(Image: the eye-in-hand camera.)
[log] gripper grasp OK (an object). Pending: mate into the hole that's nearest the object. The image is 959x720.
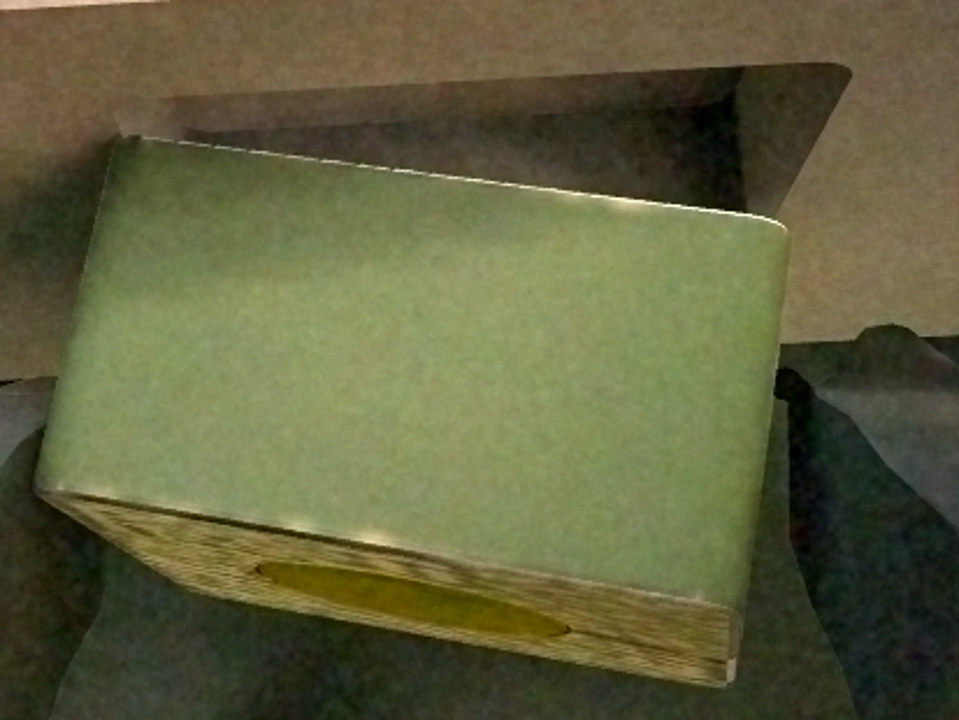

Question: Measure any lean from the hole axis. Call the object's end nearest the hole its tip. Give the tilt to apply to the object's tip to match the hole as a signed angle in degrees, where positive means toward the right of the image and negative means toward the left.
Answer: -14°
